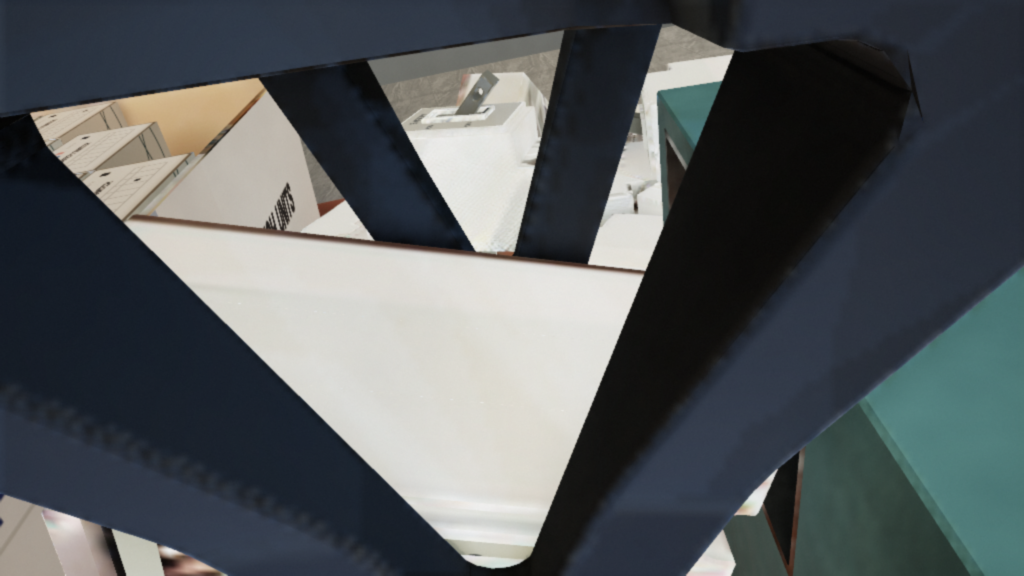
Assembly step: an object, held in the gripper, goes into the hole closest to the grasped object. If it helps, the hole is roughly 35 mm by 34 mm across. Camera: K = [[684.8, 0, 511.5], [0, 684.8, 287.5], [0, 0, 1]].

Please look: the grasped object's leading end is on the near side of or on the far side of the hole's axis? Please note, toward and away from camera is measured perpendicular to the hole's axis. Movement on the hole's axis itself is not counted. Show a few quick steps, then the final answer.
Leading end at (713, 445), hole at (758, 400)
Gap along the axis ≈ 8.9 mm
Pushed straight in, it lands at (780, 438)
Its miss has a component of 14.7 px to the near side
Scale that way ≈ 1.77 px/mm
Offset = 14.7 / 1.77 = 8.3 mm
Answer: Near side

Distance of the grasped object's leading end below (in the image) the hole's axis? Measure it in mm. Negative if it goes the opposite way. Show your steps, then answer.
Leading end at (713, 445), hole at (758, 400)
Gap along the axis ≈ 8.9 mm
Pushed straight in, it lands at (780, 438)
Its miss has a component of 40.3 px toward the bottom of the picture
Scale that way ≈ 7.27 px/mm
Offset = 40.3 / 7.27 = 5.5 mm
Answer: 5.5

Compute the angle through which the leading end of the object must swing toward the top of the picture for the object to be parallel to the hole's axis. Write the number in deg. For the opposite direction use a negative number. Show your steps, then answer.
Leading end at (713, 445)
50 mm back along its center line: (341, 416)
If it were straight, that would be at (357, 484)
The difference has a component of 67.6 px toward the top of the picture
At about 7.5 px/mm, that's 67.6 / 7.5 = 9.0 mm
Its back end leans asin(9.0 / 50) = 10° that way, so its leading end points toward the bottom of the picture
Answer: 10

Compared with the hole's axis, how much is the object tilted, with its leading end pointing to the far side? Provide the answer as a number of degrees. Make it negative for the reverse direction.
12
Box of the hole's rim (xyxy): [728, 244, 805, 574]
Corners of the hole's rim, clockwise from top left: (728, 244), (805, 378), (791, 574), (728, 413)
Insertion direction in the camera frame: [0.99, -0.13, -0.09]
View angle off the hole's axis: 77°
